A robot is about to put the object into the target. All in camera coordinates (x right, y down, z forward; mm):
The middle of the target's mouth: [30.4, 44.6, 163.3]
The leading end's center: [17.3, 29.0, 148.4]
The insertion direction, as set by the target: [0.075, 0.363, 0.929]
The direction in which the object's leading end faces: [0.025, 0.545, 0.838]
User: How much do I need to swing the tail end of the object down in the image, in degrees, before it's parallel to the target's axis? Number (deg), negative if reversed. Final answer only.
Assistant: 12
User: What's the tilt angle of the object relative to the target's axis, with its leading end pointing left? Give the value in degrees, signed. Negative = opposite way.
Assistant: 3
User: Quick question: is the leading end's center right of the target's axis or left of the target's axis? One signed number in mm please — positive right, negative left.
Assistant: -12
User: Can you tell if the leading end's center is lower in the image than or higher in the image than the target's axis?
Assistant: Higher
